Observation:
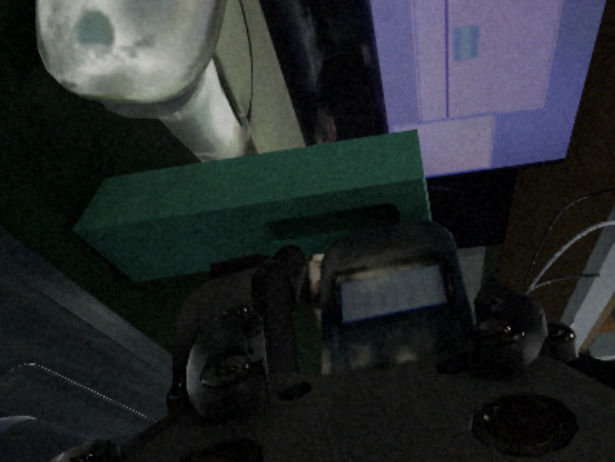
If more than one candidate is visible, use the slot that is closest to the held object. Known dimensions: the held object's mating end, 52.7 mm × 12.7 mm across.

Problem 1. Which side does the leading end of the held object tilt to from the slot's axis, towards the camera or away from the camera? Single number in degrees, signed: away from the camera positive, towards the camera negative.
-8

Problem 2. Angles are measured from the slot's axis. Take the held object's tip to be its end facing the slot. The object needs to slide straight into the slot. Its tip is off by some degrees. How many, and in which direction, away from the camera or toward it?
8 degrees, toward the camera.

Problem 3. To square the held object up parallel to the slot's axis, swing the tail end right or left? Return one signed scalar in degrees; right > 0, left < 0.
-4

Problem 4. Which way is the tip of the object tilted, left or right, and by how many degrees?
Left, 4 degrees

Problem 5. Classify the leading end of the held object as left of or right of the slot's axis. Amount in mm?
right, 21.9 mm

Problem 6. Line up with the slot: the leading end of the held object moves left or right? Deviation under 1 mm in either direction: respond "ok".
left

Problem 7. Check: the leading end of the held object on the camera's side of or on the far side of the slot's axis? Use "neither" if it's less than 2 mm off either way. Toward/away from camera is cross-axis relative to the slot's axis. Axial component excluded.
neither
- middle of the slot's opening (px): x=332, y=224
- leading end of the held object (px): x=385, y=230
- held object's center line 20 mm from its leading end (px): x=391, y=277
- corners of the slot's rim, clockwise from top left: x=257, y=222, x=396, y=201, x=402, y=225, x=272, y=245
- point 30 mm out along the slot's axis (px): x=327, y=292
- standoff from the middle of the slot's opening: 3.5 mm
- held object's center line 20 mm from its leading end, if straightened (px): x=387, y=274
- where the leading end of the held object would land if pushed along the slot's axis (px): x=385, y=223
